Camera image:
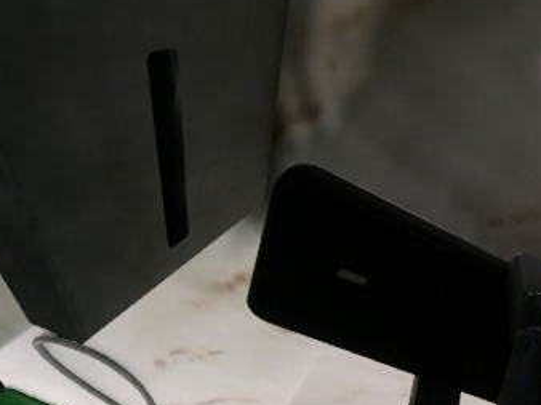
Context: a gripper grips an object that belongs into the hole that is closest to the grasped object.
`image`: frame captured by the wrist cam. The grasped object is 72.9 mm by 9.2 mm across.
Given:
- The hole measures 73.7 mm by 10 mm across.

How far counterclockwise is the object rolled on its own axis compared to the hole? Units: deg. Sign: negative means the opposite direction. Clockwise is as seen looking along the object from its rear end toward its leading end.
-3
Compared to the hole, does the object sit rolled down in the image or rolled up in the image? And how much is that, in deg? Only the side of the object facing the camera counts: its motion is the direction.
3° up
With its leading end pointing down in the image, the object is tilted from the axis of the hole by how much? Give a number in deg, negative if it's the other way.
+3
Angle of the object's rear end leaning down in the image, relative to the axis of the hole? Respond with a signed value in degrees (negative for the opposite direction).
-3
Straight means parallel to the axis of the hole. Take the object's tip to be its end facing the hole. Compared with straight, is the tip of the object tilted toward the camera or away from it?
The tip is tilted 7° toward the camera.
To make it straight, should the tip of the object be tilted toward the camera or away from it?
The tip should be tilted 7° away from the camera.
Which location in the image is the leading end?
[262, 244]
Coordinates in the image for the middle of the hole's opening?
[172, 165]
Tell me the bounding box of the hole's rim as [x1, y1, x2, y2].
[146, 47, 188, 250]
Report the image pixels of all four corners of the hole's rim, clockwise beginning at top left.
[146, 53], [177, 47], [188, 235], [168, 250]
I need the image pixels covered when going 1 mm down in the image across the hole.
3.1
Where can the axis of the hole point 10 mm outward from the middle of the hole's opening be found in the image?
[202, 181]
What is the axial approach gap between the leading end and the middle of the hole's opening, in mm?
36
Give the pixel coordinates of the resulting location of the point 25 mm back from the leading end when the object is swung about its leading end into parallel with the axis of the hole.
[330, 277]
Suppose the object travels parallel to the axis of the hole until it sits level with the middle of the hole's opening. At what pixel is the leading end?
[155, 192]
